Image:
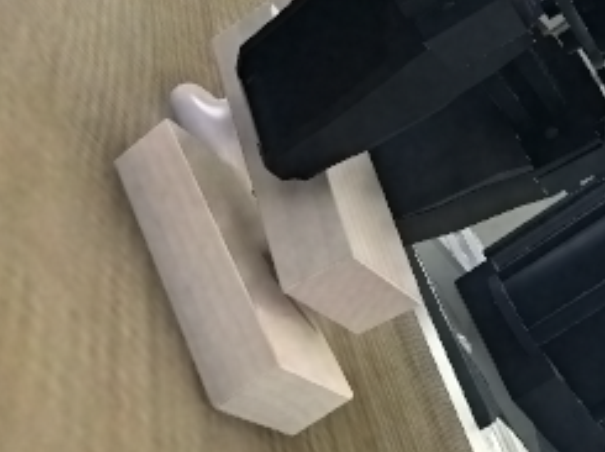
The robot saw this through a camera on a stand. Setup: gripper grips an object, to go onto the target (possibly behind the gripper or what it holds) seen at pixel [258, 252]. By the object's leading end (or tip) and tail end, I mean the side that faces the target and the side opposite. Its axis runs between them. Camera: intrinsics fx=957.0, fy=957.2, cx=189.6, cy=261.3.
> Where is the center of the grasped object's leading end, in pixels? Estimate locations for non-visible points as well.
(281, 184)
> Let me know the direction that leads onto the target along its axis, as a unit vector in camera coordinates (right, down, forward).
[-0.76, 0.56, 0.33]
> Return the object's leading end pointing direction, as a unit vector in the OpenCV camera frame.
[-0.79, 0.44, 0.43]
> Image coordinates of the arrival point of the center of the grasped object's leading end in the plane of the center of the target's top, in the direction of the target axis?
(240, 215)
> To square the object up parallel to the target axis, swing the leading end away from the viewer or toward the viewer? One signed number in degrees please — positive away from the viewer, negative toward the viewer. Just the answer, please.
-6
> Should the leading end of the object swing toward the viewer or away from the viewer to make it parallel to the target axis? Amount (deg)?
6° toward
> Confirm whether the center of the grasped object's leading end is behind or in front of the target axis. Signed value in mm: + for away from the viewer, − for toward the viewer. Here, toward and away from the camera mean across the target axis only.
+5.4
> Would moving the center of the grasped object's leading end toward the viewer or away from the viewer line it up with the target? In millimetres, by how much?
5.4 mm toward
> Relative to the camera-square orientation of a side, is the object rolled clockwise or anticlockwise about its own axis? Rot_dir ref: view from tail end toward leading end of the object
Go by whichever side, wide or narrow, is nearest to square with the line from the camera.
clockwise
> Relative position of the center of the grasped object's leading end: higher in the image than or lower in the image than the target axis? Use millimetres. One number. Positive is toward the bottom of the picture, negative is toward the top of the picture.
-8.2
